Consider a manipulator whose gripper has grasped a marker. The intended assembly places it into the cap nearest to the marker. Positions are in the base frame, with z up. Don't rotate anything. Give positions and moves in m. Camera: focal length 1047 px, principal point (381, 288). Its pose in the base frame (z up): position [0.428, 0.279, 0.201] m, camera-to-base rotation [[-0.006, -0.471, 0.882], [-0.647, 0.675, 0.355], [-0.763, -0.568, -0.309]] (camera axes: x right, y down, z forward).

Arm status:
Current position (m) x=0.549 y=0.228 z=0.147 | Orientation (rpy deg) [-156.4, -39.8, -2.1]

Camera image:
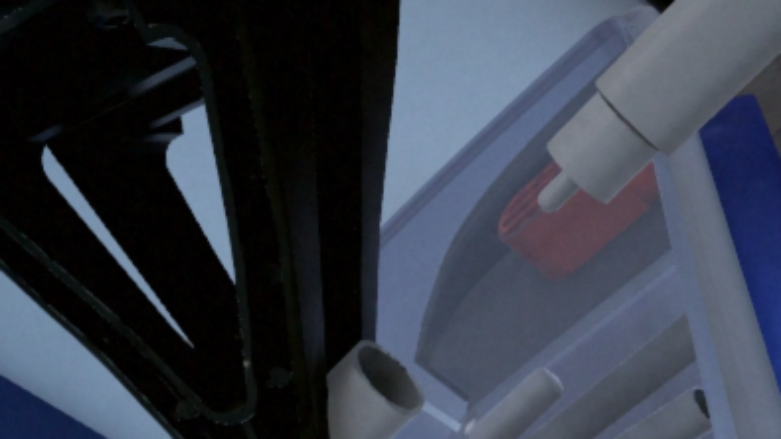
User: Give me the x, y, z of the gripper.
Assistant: x=0.549 y=0.228 z=0.147

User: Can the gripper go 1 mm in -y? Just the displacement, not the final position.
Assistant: x=0.000 y=-0.001 z=0.000

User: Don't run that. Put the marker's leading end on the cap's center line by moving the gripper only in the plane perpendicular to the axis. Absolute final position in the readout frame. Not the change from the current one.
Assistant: x=0.550 y=0.228 z=0.145
